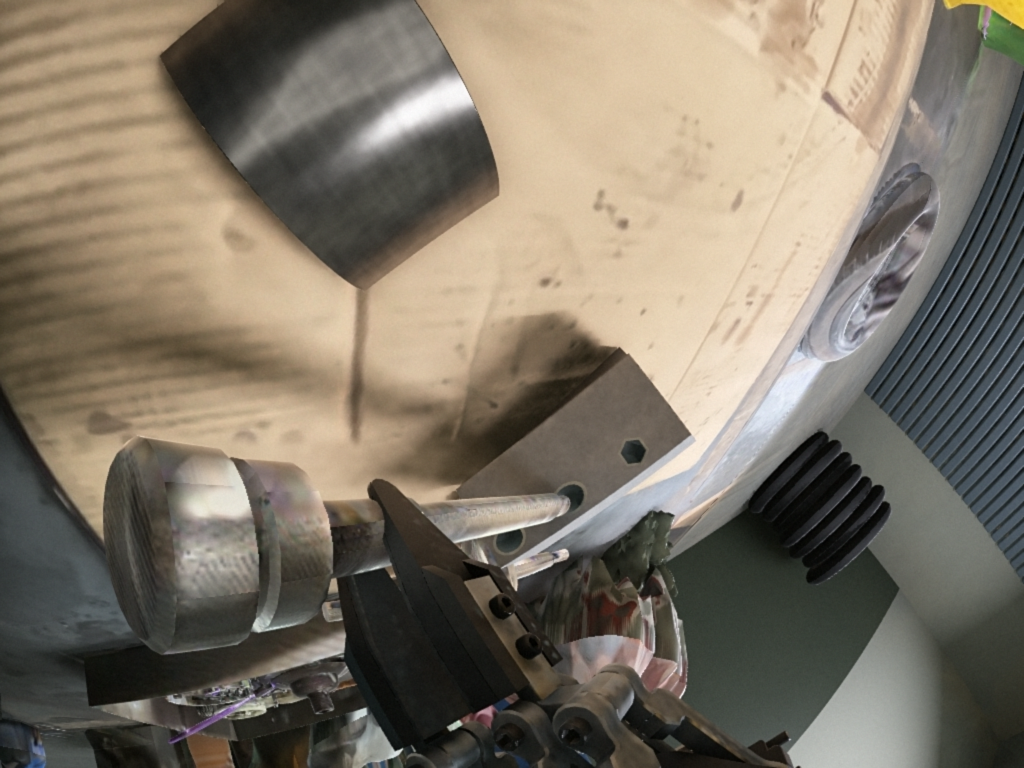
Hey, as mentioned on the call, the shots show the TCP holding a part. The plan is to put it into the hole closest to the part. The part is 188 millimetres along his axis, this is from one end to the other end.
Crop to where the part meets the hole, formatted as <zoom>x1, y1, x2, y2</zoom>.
<zoom>490, 430, 600, 540</zoom>
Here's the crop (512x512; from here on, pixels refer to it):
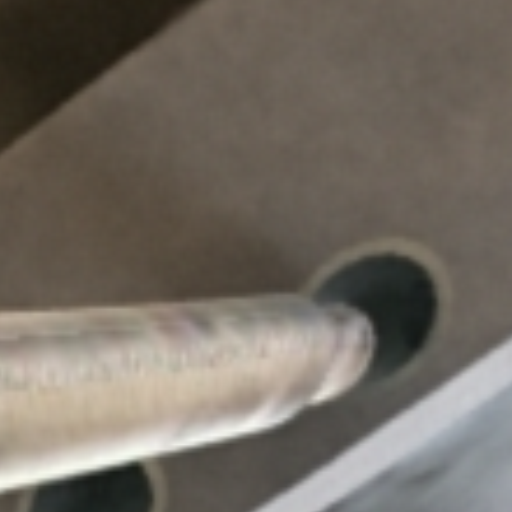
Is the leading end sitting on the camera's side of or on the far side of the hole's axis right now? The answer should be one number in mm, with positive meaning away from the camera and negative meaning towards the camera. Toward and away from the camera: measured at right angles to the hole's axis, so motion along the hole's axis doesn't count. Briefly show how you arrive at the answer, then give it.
Leading end at (323, 353), hole at (366, 320)
Gap along the axis ≈ 5.0 mm
Pushed straight in, it lands at (339, 350)
Its miss has a component of 32.4 px away from the camera
Scale that way ≈ 8.85 px/mm
Offset = 32.4 / 8.85 = 3.7 mm
Answer: 3.7
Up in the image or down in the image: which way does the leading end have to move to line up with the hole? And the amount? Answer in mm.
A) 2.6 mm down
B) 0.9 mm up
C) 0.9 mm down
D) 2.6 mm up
D
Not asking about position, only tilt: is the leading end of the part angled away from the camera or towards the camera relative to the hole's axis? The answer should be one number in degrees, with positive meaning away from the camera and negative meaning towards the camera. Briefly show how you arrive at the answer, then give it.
If it were straight, the part would be seen about 20° from end-on
It's seen about 21° from end-on
Its rear end leans 21 - 20 = 1° away from the camera, so its leading end points towards the camera
Answer: -1
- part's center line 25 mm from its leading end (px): (227, 370)
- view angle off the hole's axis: 19 degrees
